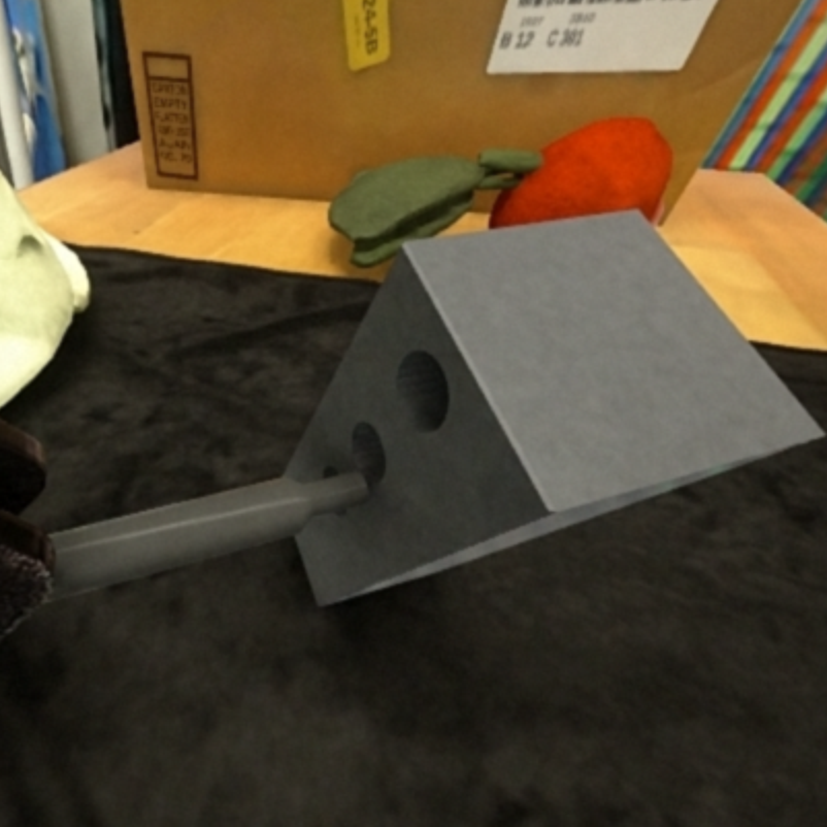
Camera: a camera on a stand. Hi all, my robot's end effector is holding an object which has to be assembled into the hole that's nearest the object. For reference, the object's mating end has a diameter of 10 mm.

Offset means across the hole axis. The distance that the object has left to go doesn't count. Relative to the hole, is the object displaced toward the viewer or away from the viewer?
Away from the viewer
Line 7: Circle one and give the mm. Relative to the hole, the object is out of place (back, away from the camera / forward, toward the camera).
Back, away from the camera, 2.9 mm
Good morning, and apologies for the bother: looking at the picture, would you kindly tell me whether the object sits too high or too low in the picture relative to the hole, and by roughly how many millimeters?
Too low, by 5.5 mm
